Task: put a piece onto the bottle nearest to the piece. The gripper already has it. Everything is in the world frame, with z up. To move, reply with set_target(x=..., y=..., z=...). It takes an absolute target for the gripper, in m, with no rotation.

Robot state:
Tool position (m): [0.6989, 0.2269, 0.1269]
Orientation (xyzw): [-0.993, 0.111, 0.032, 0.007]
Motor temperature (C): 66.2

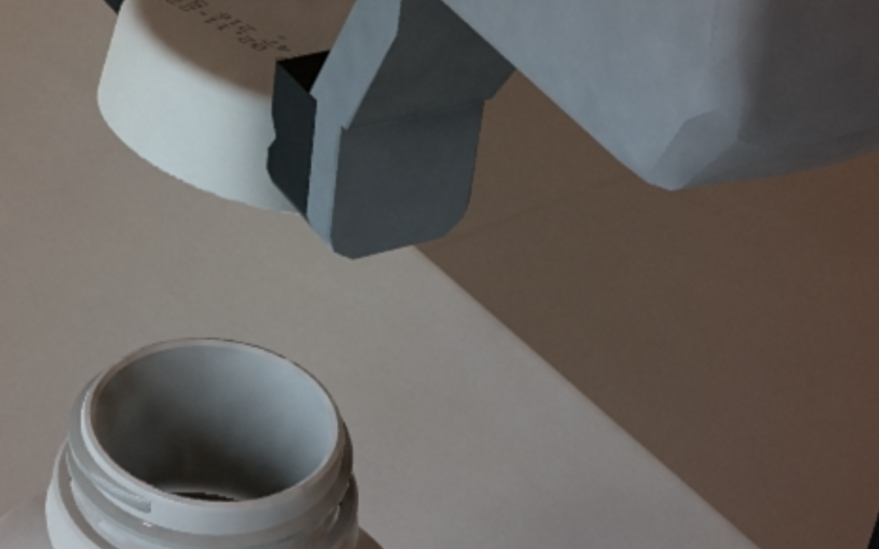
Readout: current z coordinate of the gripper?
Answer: 0.1269 m
